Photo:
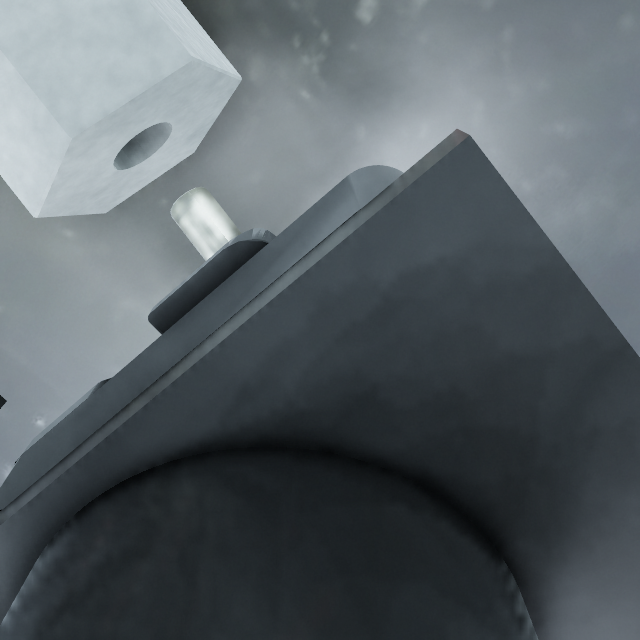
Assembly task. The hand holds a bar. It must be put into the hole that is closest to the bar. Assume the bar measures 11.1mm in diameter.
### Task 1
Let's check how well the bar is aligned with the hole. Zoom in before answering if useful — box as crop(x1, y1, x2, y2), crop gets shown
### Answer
crop(40, 70, 250, 280)
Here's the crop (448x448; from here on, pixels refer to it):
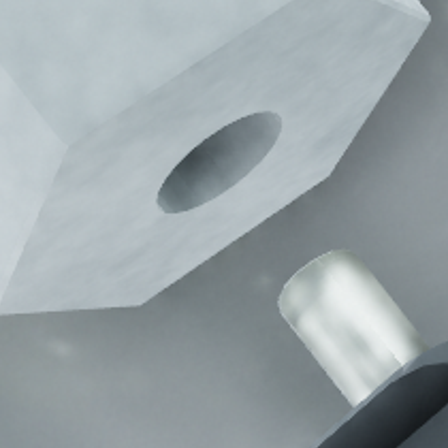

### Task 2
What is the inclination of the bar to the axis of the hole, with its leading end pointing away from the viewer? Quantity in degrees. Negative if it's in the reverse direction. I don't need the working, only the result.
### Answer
4

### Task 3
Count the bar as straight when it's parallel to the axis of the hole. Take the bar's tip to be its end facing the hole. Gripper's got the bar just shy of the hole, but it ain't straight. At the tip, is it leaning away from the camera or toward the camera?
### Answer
Away

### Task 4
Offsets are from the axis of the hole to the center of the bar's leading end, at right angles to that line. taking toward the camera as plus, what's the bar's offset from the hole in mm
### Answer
-5.2 mm

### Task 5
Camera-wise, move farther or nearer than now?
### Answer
Nearer
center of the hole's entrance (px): x=220, y=163
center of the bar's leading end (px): x=312, y=275
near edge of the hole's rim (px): x=202, y=141
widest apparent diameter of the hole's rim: 153 px
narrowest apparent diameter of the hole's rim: 54 px
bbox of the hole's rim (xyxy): [156, 111, 282, 213]
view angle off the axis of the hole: 70°
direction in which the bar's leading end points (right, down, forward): [-0.61, -0.78, 0.08]
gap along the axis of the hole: 15.0 mm
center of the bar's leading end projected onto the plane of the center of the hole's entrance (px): x=232, y=174
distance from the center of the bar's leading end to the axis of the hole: 5.2 mm
